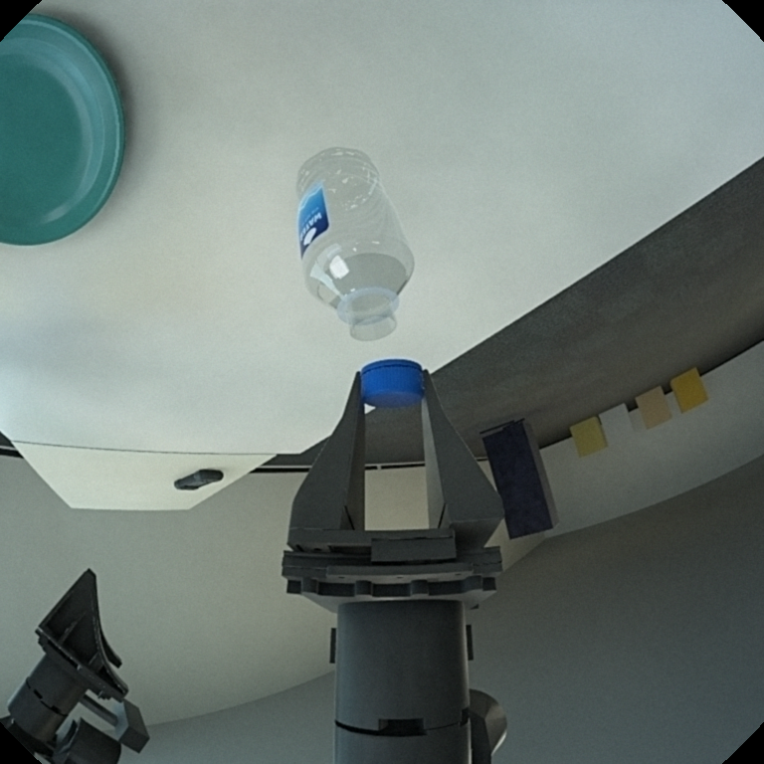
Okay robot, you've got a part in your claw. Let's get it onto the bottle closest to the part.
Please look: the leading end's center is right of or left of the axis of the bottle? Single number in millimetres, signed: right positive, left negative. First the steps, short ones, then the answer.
Leading end at (391, 370), bottle at (373, 328)
Gap along the axis ≈ 19.9 mm
Pushed straight on, it lands at (382, 335)
Its miss has a component of 7.0 px right
Scale that way ≈ 2.01 px/mm
Offset = 7.0 / 2.01 = 3.5 mm
=> 3.5
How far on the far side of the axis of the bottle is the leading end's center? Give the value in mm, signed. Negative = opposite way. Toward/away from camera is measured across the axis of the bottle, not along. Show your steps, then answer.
Leading end at (391, 370), bottle at (373, 328)
Gap along the axis ≈ 19.9 mm
Pushed straight on, it lands at (382, 335)
Its miss has a component of 9.4 px away from the camera
Scale that way ≈ 1.01 px/mm
Offset = 9.4 / 1.01 = 9.3 mm
=> 9.3
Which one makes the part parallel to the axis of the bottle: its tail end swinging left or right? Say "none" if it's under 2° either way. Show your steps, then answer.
Leading end at (391, 370)
10 mm back along its center line: (392, 390)
If it were straight, that would be at (396, 389)
The difference has a component of 3.5 px left
At about 2.1 px/mm, that's 3.5 / 2.1 = 1.7 mm
Its tail end leans asin(1.7 / 10) = 10° that way, so its leading end points right
=> Right
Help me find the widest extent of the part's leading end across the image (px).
62 px
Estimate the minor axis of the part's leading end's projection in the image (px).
22 px
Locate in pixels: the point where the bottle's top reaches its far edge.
(376, 340)
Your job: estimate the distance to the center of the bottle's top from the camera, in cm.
17.2 cm
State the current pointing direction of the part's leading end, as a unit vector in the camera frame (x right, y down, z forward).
[-0.05, -0.94, 0.33]
